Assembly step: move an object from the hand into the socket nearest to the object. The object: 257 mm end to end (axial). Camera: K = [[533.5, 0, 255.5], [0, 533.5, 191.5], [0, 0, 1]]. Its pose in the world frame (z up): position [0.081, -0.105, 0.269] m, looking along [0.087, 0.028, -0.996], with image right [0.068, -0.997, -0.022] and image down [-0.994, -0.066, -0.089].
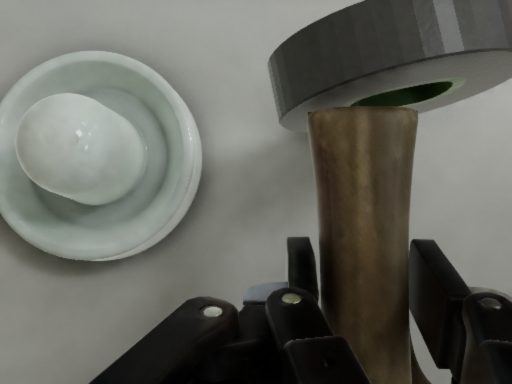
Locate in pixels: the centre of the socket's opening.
x=397, y=99

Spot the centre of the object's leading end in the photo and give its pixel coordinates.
x=361, y=112

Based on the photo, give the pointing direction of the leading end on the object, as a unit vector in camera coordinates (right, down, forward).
[-0.02, -1.00, 0.04]

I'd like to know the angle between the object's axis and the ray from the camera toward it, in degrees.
80°

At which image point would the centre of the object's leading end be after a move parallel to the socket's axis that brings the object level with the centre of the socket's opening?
x=357, y=94

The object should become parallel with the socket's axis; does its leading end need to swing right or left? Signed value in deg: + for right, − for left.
-11

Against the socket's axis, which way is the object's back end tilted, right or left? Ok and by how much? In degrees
left, 11°

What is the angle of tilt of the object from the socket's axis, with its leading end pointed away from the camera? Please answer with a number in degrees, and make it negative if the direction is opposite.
0

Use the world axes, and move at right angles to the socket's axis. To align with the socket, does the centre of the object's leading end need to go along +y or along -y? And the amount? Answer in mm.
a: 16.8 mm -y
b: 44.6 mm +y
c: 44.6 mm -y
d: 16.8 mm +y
a

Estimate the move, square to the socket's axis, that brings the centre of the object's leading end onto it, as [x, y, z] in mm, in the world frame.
[4.5, -16.8, -18.1]

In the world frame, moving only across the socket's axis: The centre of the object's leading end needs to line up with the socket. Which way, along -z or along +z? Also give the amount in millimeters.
-z, 18.1 mm

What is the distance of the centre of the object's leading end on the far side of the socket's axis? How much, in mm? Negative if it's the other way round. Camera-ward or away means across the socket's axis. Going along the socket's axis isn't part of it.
-21.9

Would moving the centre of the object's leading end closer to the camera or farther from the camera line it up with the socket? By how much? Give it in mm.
farther, 21.9 mm

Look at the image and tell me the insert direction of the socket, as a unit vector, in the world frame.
[0.97, 0.26, 0.00]
